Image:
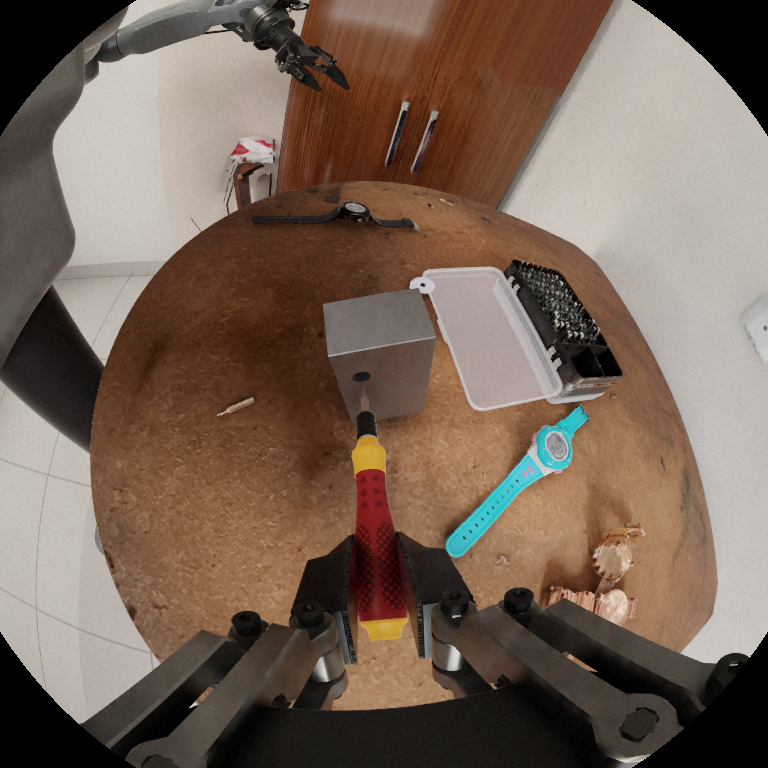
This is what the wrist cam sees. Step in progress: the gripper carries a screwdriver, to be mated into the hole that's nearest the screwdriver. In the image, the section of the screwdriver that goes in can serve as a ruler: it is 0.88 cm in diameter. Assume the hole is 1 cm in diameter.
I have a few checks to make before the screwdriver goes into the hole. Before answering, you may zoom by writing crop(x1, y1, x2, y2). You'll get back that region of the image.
crop(310, 350, 410, 450)
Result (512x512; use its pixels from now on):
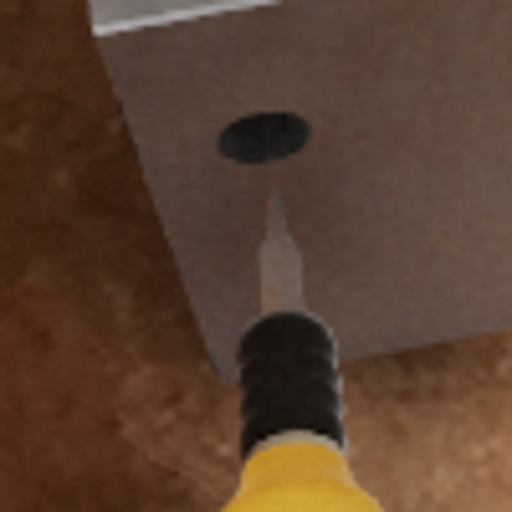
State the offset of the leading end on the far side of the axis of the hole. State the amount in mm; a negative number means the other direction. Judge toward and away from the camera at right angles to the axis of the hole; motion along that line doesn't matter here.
9
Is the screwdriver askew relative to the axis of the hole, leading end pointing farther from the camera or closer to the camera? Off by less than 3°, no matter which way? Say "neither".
Farther
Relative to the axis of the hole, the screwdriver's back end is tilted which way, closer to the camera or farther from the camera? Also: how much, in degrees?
Closer, 16°
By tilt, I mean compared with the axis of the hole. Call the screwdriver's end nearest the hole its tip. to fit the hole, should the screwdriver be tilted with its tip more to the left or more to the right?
left
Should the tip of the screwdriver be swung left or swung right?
It should be swung left.
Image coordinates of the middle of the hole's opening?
(263, 138)
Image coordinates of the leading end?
(274, 191)
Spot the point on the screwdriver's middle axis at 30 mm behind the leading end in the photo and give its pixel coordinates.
(291, 416)
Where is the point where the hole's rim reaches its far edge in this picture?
(268, 162)
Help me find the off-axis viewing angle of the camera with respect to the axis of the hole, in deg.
59°
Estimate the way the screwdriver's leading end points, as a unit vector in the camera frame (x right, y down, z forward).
[-0.10, -0.70, 0.70]
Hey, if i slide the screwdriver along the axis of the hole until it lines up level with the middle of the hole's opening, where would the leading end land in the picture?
(272, 179)
